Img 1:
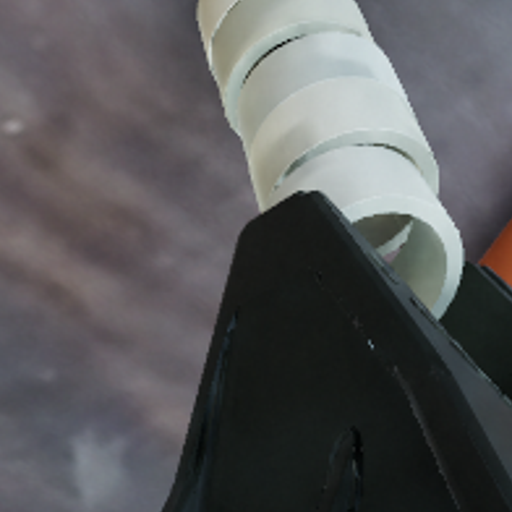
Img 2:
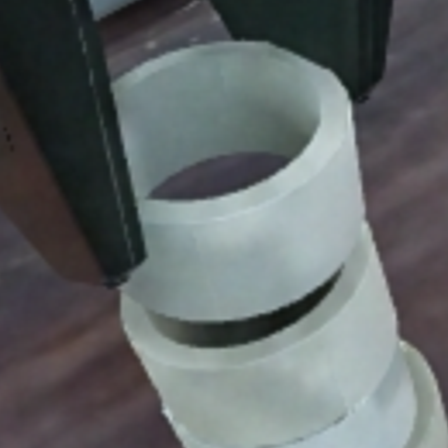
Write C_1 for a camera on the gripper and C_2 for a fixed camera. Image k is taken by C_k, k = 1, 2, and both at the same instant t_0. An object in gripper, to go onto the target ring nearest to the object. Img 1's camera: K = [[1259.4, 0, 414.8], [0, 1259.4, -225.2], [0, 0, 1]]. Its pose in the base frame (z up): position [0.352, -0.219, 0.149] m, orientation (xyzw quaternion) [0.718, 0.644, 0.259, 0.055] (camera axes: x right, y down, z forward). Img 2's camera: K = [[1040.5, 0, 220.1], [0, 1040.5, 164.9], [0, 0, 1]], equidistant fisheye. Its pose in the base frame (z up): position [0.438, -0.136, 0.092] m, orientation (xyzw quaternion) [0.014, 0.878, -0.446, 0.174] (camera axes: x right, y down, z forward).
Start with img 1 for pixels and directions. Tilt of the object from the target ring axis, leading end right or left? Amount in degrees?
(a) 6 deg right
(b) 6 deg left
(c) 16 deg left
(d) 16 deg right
b
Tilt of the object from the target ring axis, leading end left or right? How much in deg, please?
6 deg left
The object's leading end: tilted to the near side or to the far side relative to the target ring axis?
far side
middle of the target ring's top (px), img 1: [354, 202]
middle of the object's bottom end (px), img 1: [343, 226]
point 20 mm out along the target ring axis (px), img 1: [404, 338]
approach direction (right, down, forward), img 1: [-0.30, -0.41, 0.86]
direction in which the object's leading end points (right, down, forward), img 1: [-0.36, -0.27, 0.89]
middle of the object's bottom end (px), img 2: [231, 222]
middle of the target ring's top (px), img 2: [242, 268]
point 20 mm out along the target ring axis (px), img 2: [153, 58]
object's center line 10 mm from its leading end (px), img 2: [206, 125]
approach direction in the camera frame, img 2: [0.32, 0.78, 0.54]
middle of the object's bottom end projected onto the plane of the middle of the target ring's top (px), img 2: [243, 250]
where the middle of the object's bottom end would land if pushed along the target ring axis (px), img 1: [336, 208]
